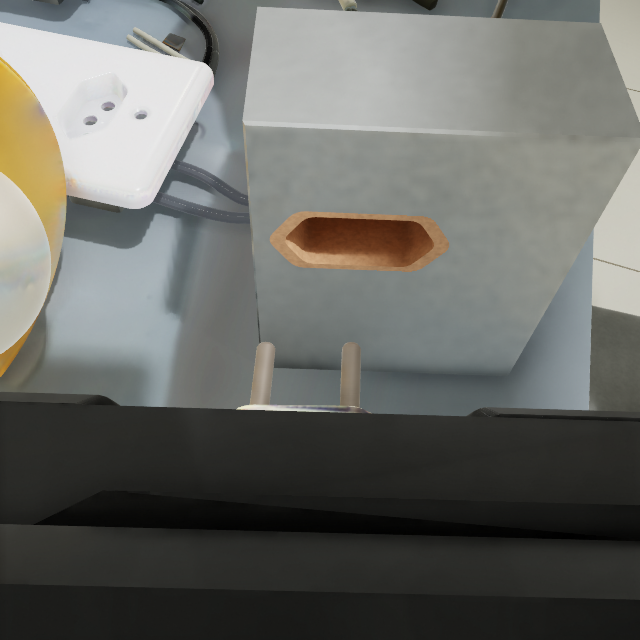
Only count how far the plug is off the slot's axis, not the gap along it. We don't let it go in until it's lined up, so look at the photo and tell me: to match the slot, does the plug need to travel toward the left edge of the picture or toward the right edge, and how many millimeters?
Toward the right edge, 12 mm
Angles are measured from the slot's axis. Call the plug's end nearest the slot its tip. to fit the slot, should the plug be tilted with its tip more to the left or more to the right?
left
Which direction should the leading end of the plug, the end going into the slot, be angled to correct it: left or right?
left
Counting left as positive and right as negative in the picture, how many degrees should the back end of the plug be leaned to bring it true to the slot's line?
-2°
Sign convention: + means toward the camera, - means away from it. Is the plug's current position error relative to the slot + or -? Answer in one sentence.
The error is +.
